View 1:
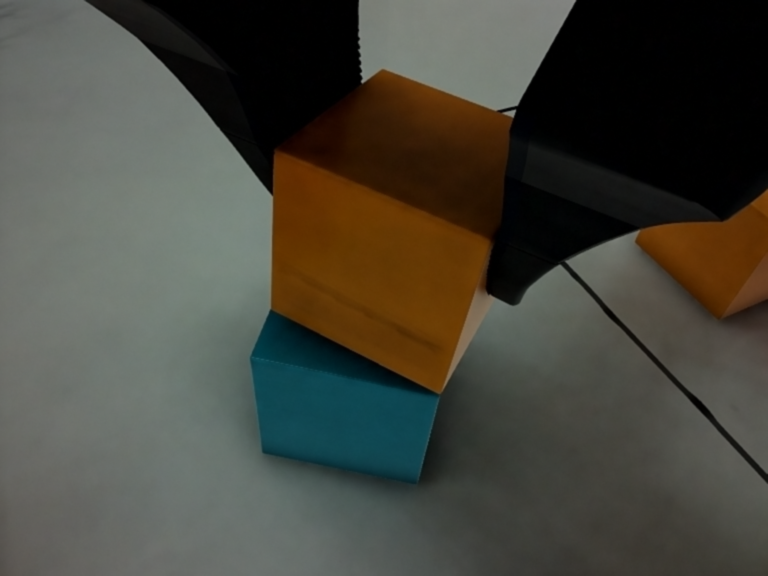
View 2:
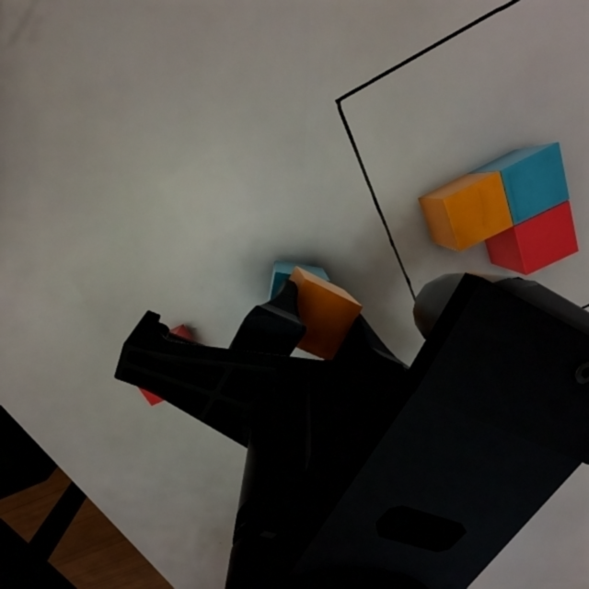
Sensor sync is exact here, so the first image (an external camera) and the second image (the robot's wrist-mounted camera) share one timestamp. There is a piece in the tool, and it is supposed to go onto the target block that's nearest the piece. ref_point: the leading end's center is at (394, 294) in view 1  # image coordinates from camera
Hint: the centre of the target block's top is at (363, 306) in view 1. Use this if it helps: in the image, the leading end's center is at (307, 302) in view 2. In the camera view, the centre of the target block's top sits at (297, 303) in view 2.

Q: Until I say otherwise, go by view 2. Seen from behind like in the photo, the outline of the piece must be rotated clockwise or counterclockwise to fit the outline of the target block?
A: counterclockwise
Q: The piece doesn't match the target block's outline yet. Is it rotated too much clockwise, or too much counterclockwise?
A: It's rotated too much clockwise.
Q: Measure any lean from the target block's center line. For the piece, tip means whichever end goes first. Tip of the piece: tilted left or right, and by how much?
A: Left by 4°
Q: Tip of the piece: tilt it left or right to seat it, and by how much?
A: Right by 4°
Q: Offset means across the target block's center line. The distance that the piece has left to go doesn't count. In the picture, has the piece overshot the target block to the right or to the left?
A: It has overshot to the right.
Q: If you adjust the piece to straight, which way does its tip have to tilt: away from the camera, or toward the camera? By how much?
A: Toward the camera, 2 degrees
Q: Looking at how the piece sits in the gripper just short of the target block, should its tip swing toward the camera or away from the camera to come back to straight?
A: Its tip should swing 2° toward the camera.
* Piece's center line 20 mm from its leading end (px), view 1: (409, 225)
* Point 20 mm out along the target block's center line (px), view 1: (368, 242)
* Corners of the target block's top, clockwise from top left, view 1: (301, 232), (461, 262), (440, 398), (247, 359)
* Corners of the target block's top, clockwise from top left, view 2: (274, 271), (331, 281), (318, 332), (265, 324)
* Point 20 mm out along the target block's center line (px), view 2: (299, 313)
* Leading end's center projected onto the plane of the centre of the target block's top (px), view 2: (307, 301)
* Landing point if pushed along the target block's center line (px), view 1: (393, 303)
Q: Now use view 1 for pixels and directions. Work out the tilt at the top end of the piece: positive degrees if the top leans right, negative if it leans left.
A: +3°
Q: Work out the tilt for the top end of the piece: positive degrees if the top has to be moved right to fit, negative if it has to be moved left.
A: -3°
